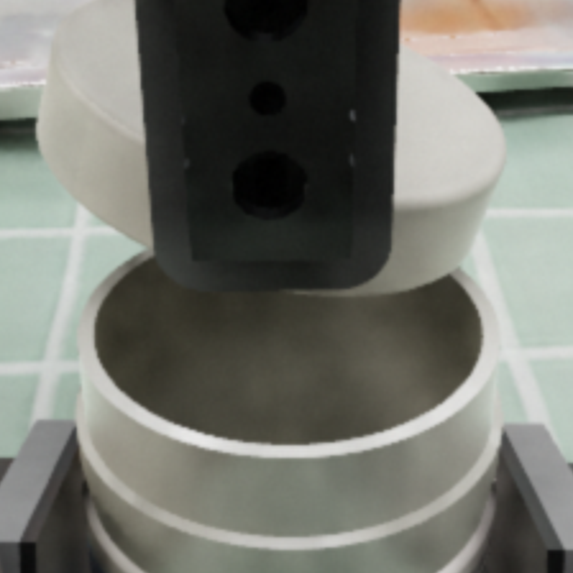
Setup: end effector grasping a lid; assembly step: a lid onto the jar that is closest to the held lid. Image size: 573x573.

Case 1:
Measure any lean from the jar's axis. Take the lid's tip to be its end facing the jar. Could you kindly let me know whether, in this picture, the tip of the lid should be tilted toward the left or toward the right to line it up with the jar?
The tip should be tilted toward the right.

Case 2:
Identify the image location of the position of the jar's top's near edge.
(290, 458)

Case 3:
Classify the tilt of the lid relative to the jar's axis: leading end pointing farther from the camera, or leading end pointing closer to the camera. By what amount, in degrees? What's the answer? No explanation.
Farther, 1°

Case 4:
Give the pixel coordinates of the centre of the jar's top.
(285, 319)

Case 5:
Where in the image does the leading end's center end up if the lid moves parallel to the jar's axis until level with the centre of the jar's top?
(260, 237)

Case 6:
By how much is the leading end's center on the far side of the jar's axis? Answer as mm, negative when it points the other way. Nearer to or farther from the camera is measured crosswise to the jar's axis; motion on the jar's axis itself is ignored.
18.1

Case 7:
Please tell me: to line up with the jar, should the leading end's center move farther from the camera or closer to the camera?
Closer

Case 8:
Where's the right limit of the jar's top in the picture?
(499, 317)

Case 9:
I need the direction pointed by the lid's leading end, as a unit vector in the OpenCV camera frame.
[-0.22, 0.84, 0.50]

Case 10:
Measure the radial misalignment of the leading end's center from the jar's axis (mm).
18.3 mm
